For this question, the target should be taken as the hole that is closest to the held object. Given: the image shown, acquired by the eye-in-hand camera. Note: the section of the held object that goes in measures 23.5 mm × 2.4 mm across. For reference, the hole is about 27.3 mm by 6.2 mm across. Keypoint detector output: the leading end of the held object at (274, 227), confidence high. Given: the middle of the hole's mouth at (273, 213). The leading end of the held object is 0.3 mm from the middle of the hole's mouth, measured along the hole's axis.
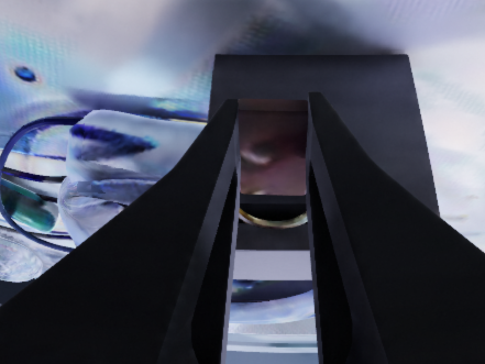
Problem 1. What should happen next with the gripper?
Swing the held object's rear end 12° to the near side, pivoting on its leading end. Move the held object 4.4 mm to the far side. Then push it straight in.

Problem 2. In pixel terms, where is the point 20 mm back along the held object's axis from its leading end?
(273, 183)

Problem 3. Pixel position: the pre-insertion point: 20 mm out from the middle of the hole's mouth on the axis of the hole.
(272, 182)

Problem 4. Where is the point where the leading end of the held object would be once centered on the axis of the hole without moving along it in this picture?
(273, 213)

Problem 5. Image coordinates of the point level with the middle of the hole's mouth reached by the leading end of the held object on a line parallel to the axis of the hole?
(274, 228)

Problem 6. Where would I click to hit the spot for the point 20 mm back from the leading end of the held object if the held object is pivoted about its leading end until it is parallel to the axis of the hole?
(273, 197)
